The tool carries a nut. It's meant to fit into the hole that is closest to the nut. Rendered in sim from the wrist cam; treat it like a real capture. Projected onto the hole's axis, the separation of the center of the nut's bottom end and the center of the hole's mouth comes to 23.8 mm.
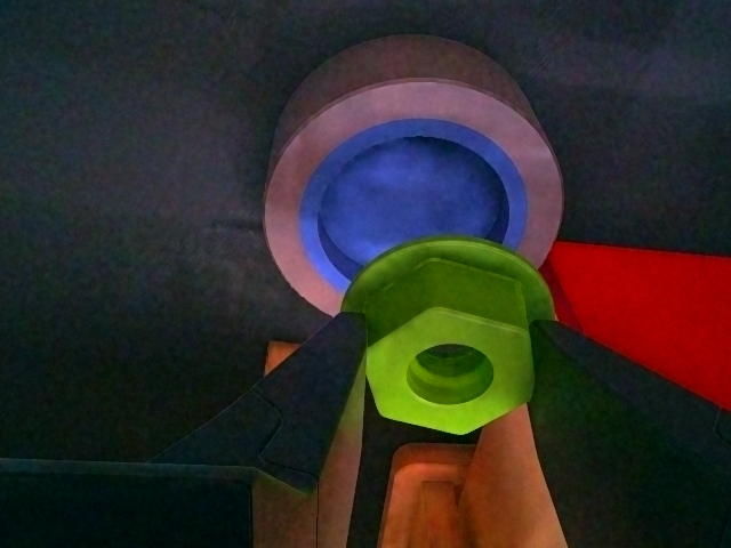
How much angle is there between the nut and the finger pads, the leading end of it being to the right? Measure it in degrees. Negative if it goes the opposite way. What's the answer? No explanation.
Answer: 2
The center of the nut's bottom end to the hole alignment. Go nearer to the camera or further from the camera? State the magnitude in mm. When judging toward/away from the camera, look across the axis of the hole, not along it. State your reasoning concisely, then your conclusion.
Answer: Leading end at (445, 319), hole at (413, 223)
Gap along the axis ≈ 23.8 mm
Pushed straight in, it lands at (430, 237)
Its miss has a component of 15.9 px further from the camera
Scale that way ≈ 4.35 px/mm
Offset = 15.9 / 4.35 = 3.7 mm
Final answer: Nearer, 3.7 mm
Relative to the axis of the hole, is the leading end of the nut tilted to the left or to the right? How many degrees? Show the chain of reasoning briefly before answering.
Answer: Leading end at (445, 319)
10 mm back along its center line: (448, 363)
If it were straight, that would be at (453, 363)
The difference has a component of 4.3 px to the left
At about 6.62 px/mm, that's 4.3 / 6.62 = 0.6 mm
Its rear end leans asin(0.6 / 10) = 3° that way, so its leading end points to the right
Final answer: Right, 3 deg
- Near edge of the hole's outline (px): (398, 138)
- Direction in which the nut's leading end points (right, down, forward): [0.04, -0.62, 0.79]
